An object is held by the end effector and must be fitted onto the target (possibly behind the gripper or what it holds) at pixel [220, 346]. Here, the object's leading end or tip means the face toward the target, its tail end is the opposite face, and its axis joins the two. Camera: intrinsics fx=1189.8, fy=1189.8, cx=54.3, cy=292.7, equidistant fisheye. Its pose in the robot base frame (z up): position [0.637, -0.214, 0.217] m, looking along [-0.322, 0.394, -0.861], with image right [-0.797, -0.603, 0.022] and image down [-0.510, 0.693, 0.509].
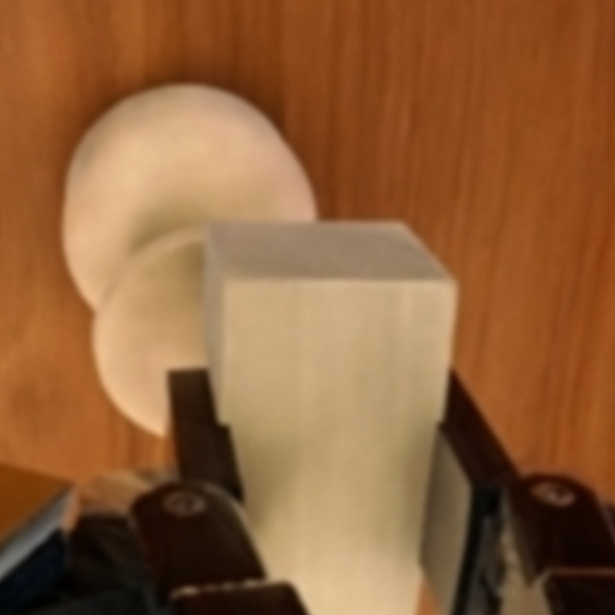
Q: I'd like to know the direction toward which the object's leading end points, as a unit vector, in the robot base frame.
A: [-0.18, 0.12, -0.98]
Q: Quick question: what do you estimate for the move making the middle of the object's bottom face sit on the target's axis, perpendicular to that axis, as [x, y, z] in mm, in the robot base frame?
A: [8.6, 4.1, 0.0]
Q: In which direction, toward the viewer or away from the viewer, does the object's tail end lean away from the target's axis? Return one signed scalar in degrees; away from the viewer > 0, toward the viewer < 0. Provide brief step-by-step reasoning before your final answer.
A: Leading end at (294, 412)
20 mm back along its center line: (313, 473)
If it were straight, that would be at (320, 497)
The difference has a component of 23.3 px toward the viewer
At about 5.36 px/mm, that's 23.3 / 5.36 = 4.3 mm
Its tail end leans asin(4.3 / 20) = 12° that way, so its leading end points away from the viewer
Answer: -12
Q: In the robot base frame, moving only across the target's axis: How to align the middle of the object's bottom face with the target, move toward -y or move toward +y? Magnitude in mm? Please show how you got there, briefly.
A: Move to the right ≈ -8.2 mm, along [-0.57, -0.82, 0.00]
Move away from the viewer ≈ -4.8 mm, along [-0.82, 0.57, 0.00]
y: -8.2 × -0.82 + -4.8 × 0.57 = 4.0 mm
Answer: +y, 4.0 mm
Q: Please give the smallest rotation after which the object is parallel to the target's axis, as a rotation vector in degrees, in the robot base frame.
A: [-7, -11, 0]
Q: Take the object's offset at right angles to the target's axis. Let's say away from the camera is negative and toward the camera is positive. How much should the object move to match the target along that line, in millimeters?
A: +4.8 mm
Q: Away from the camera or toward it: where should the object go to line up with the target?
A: Toward it
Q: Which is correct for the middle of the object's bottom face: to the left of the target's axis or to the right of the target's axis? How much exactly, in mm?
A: Right, 8.2 mm
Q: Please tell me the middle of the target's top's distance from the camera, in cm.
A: 19.2 cm
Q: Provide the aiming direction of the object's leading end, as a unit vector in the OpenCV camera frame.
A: [0.05, -0.32, 0.95]
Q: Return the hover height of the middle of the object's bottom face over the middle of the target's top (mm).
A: 15.8 mm
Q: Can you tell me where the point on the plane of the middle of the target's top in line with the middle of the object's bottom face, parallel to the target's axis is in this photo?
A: (276, 355)
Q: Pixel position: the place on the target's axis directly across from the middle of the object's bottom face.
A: (235, 404)
